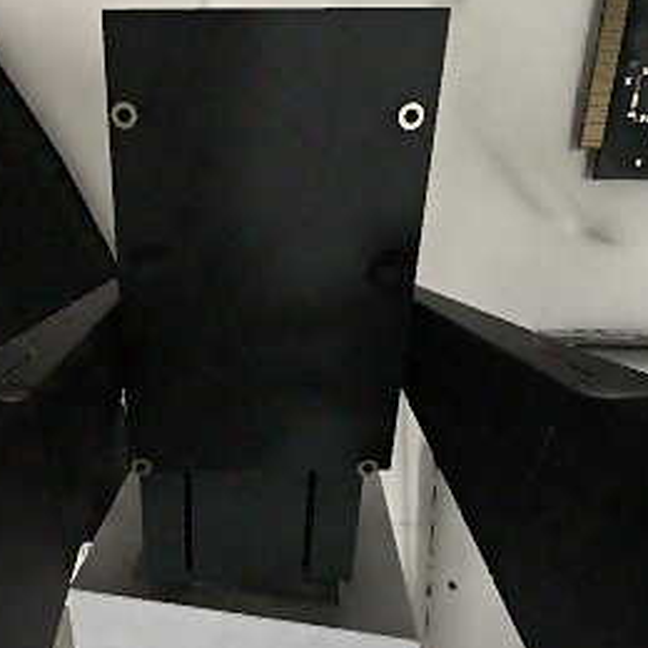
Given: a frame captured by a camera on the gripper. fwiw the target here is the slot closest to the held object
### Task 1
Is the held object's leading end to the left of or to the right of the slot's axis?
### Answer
right
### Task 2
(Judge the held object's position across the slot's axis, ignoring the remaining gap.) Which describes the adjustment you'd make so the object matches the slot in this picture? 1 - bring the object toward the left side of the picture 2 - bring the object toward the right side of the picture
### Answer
1
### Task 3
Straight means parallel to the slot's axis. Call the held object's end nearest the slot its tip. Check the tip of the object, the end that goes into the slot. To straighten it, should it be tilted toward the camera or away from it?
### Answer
Toward the camera
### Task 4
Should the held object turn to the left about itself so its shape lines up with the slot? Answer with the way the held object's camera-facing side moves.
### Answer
yes
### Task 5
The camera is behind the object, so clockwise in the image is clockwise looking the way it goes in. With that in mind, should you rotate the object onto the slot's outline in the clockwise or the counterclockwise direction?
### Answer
Rotate it in the clockwise direction.
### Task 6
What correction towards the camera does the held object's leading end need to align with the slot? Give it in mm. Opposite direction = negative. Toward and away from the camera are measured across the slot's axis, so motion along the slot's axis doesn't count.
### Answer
0
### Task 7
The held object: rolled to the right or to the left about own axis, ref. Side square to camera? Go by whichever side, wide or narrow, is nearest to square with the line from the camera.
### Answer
right
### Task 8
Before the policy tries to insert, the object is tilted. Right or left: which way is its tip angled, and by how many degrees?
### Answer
Left, 2.3 degrees
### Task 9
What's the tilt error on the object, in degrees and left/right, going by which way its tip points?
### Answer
2.3° left
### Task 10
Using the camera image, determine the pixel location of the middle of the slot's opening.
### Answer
(238, 557)
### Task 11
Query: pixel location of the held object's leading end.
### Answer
(245, 550)
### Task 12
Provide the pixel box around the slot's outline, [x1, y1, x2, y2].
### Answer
[130, 518, 346, 606]
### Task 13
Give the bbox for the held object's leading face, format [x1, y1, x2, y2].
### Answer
[145, 521, 351, 582]
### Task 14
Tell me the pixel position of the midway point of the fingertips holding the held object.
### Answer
(245, 300)
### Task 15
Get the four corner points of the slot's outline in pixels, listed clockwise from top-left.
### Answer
(153, 518), (340, 539), (346, 606), (130, 576)
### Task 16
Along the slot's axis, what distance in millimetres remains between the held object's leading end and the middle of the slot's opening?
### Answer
2 mm
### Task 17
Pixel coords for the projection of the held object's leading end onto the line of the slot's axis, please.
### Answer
(238, 550)
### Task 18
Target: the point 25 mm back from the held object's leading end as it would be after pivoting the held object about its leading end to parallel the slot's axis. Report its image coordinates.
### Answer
(243, 475)
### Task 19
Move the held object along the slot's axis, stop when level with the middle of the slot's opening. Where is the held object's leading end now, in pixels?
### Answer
(245, 557)
